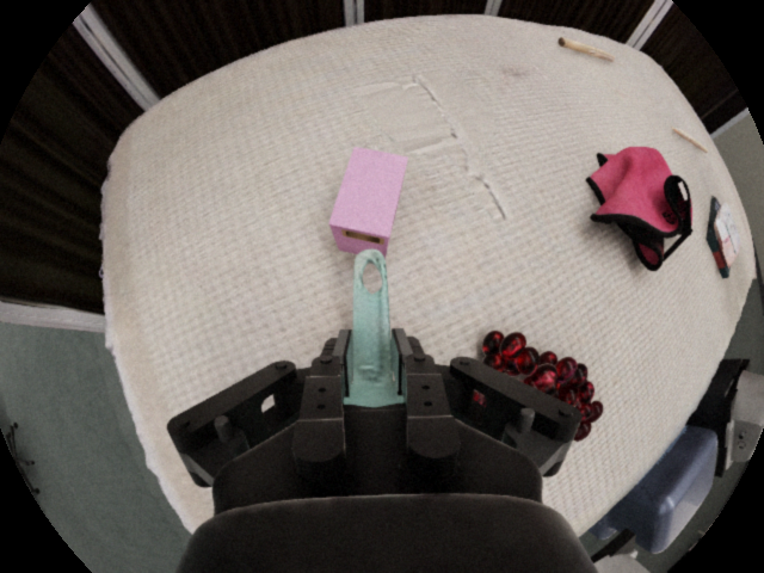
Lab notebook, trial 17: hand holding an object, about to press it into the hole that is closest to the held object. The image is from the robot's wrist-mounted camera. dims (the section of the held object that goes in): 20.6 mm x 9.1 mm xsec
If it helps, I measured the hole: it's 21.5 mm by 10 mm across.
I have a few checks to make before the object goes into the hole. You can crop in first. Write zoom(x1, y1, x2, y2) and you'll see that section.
zoom(250, 190, 450, 390)
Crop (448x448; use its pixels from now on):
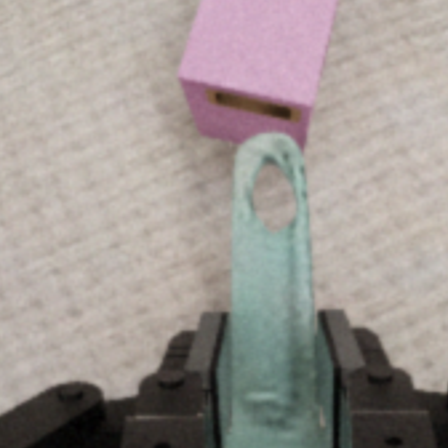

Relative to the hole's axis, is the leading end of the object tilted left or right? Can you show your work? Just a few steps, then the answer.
Leading end at [269, 135]
50 mm back along its center line: [274, 324]
If it were straight, that would be at [225, 319]
The difference has a component of 49.1 px right
At about 3.89 px/mm, that's 49.1 / 3.89 = 12.6 mm
Its back end leans asin(12.6 / 50) = 15° that way, so its leading end points left
Answer: left

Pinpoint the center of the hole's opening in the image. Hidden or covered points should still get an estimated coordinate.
[253, 106]

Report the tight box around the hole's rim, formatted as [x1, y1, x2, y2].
[214, 91, 291, 120]

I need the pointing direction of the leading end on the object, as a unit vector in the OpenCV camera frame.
[-0.03, -0.99, 0.15]

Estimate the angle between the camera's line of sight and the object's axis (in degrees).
74 deg

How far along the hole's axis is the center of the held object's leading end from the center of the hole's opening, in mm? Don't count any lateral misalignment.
8.3 mm

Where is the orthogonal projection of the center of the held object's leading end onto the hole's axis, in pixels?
[246, 133]

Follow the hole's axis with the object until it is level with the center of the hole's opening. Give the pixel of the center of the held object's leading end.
[276, 107]
